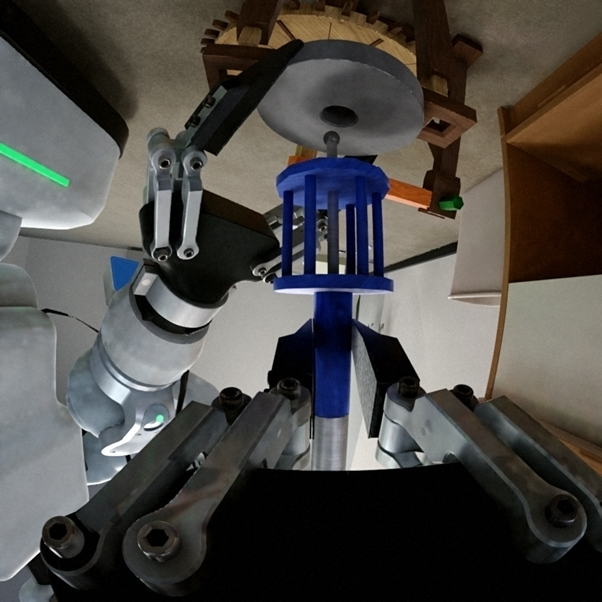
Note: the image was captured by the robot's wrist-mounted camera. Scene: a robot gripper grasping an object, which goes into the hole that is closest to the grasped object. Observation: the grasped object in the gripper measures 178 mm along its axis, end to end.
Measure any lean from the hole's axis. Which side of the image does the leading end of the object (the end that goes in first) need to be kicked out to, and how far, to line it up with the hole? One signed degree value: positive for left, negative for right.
-8°
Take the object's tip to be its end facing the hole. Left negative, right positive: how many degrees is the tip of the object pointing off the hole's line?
-8°
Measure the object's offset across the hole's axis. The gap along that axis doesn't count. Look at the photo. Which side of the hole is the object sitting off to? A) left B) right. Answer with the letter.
A
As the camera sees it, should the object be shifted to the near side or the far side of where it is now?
the near side
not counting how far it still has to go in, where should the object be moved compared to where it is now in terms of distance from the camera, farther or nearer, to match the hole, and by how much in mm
nearer, 2 mm
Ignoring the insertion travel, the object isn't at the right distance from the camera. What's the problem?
It's too far from the camera.
